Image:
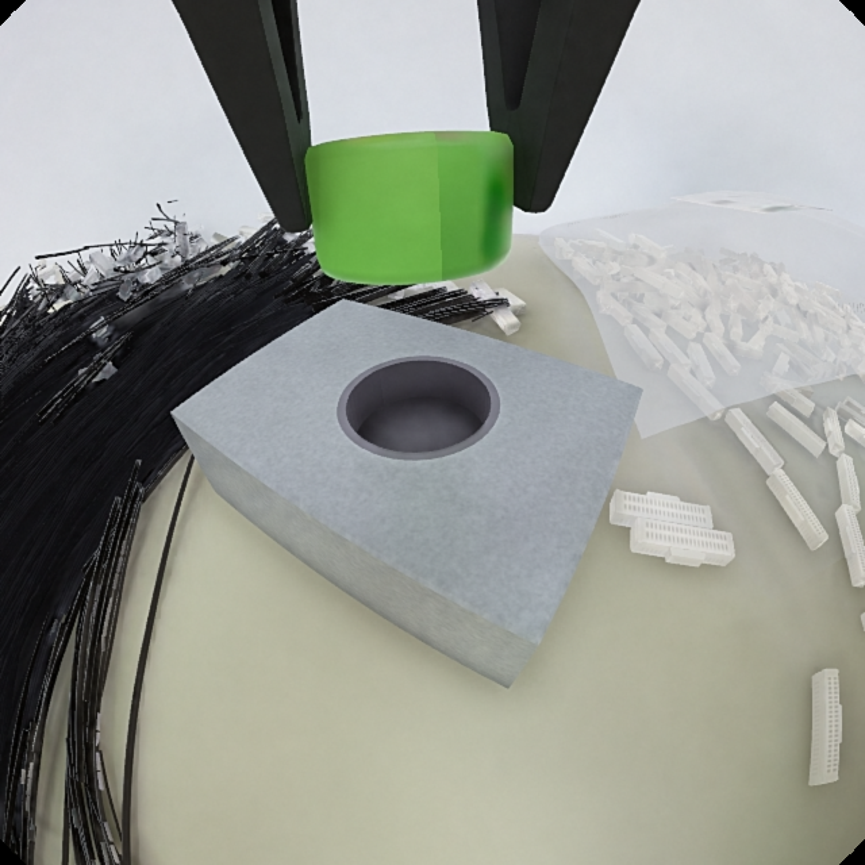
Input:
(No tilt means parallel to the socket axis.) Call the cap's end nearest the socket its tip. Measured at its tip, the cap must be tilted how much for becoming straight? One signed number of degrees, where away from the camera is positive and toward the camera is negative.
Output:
+1.8°
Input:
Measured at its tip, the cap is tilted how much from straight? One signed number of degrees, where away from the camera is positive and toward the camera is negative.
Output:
-1.8°
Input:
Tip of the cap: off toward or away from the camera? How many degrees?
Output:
Toward, 1.8°
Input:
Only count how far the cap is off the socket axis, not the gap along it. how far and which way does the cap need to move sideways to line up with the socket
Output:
1.0 mm left
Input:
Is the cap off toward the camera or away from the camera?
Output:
toward the camera
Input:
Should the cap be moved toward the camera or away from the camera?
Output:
away from the camera
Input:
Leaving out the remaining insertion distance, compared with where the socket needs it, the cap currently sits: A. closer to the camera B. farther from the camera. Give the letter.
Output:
A
